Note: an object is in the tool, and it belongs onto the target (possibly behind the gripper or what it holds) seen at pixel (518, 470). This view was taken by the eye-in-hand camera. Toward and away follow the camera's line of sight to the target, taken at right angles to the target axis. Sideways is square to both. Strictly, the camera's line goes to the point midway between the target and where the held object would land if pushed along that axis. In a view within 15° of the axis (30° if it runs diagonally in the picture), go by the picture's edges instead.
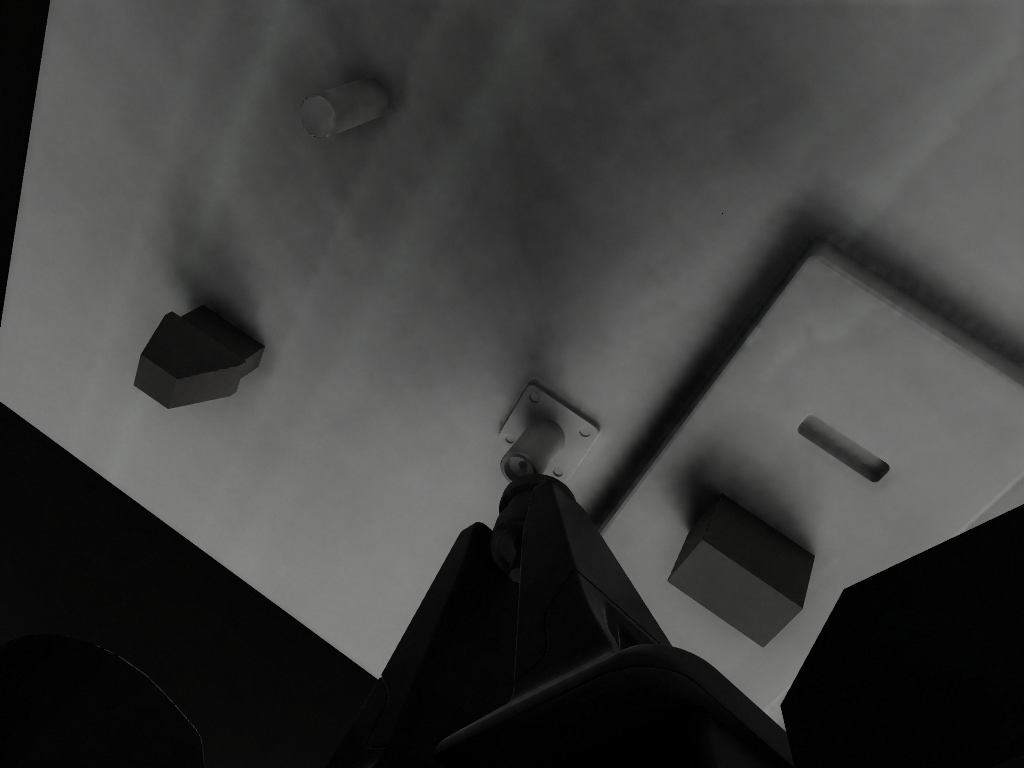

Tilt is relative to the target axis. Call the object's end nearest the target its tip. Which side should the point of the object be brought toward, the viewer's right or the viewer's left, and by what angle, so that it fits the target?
The viewer's right, 10°
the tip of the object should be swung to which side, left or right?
right
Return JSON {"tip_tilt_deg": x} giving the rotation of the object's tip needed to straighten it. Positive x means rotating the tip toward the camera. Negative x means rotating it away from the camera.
{"tip_tilt_deg": 8}
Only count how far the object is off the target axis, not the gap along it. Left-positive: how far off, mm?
-7.2 mm
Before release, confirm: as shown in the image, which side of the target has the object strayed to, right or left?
Right
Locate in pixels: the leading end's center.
(539, 505)
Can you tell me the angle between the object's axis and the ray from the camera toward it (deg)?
34°
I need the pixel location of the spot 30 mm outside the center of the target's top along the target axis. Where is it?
(451, 558)
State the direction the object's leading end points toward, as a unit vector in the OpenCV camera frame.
[0.19, -0.43, 0.88]
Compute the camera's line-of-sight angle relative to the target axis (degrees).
39°
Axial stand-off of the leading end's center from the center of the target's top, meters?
0.0054 m
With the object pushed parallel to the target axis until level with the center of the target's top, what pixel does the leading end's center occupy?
(549, 490)
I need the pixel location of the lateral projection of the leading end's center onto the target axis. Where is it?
(507, 484)
